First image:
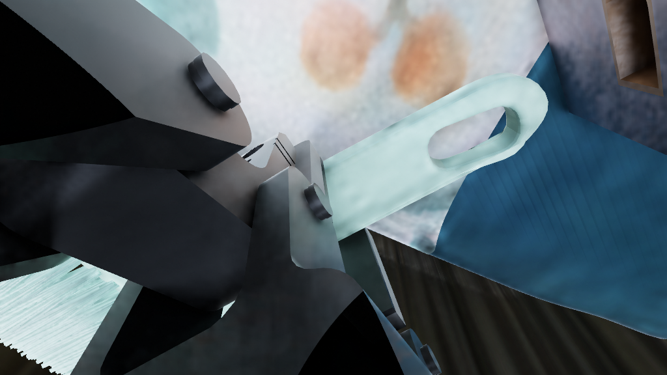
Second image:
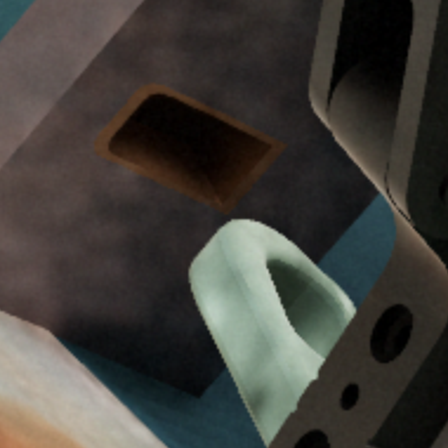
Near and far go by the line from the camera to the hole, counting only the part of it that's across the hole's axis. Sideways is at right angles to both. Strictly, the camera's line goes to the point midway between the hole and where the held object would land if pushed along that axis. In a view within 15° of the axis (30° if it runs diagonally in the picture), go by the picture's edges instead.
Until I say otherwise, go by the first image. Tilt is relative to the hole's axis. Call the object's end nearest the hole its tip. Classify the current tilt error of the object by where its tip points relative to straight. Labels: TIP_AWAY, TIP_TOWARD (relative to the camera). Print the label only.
TIP_AWAY
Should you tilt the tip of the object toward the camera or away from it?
toward
